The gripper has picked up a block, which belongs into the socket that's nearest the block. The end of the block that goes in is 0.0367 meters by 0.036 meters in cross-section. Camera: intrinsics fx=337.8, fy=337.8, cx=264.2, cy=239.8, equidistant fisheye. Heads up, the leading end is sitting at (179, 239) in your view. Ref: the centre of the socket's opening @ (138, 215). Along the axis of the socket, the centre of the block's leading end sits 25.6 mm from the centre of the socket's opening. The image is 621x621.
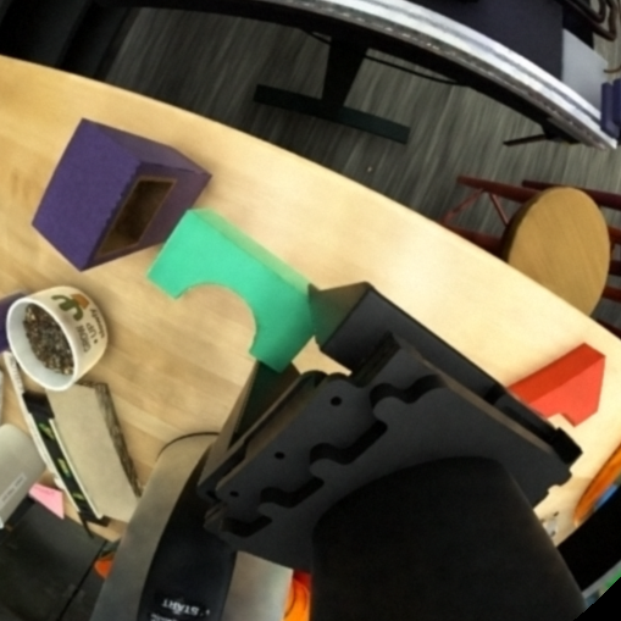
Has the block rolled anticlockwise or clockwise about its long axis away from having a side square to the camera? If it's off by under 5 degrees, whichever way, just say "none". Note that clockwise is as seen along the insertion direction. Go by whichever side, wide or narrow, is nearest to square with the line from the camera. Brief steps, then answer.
Across its leading end, its midline runs from (160, 268) to (200, 208)
Square to the camera, that would run from (157, 269) to (202, 209)
So it's rolled about 17° anticlockwise
So: Anticlockwise
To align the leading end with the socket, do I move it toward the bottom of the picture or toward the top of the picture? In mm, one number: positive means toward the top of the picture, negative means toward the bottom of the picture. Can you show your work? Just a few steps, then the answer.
Leading end at (179, 239), socket at (138, 215)
Gap along the axis ≈ 25.6 mm
Pushed straight in, it lands at (140, 209)
Its miss has a component of 6.8 px toward the top of the picture
Scale that way ≈ 1.99 px/mm
Offset = 6.8 / 1.99 = 3.4 mm
So: -3.4
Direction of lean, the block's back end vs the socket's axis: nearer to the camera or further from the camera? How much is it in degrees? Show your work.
If it were straight, the block would be seen about 77° from end-on
It's seen about 77° from end-on
Its back end leans 77 - 77 = 0°
So: 0 degrees
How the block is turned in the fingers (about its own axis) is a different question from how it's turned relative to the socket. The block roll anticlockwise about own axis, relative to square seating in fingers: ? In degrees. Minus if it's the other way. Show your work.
Across its leading end, its midline runs from (160, 268) to (200, 208)
Square in the fingers, that would run from (161, 268) to (200, 208)
So it's rolled about 1° clockwise
So: -1
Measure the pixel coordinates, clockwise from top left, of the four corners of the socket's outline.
(139, 180), (174, 182), (137, 243), (98, 255)
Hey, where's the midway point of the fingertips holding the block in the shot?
(297, 319)
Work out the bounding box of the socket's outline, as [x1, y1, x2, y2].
[98, 180, 174, 255]
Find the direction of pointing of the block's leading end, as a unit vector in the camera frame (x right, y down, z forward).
[-0.81, -0.59, 0.02]
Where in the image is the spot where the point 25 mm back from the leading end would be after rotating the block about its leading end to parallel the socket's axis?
(220, 270)
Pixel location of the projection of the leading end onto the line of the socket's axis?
(176, 245)
